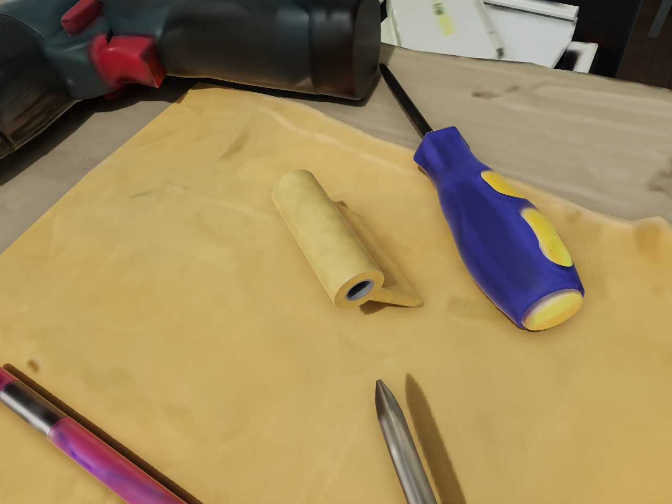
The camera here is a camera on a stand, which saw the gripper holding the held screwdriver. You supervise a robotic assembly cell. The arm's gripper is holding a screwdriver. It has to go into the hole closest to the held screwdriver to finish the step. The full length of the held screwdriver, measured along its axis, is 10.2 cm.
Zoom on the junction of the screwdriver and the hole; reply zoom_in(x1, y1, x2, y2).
zoom_in(190, 194, 500, 504)
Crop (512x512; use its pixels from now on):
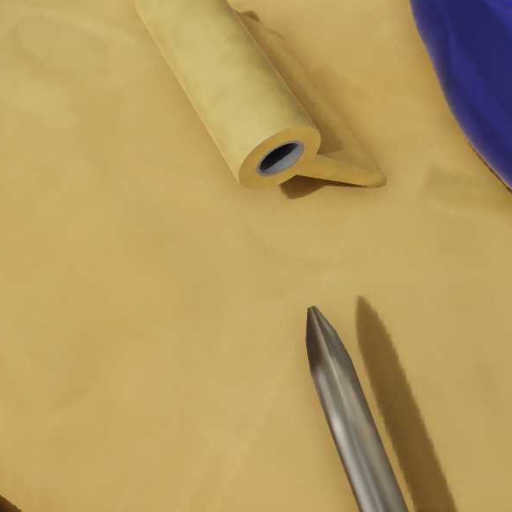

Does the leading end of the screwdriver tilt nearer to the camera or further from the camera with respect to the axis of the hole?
nearer

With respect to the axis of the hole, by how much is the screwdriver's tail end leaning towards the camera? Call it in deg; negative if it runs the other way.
-6

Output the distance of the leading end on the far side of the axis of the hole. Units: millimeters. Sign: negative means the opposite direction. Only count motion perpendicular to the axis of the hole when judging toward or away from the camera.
-6.1

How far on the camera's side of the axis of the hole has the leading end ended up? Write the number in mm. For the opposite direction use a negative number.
6.1

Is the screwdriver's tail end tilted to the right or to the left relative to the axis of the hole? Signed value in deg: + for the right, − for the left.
-12

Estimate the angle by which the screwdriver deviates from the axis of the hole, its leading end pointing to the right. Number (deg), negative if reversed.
12

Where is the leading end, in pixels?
(311, 307)

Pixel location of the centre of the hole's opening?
(280, 158)

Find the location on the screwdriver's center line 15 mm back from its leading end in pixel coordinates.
(349, 419)

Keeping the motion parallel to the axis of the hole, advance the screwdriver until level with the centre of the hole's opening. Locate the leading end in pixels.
(229, 168)

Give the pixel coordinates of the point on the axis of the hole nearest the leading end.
(365, 289)
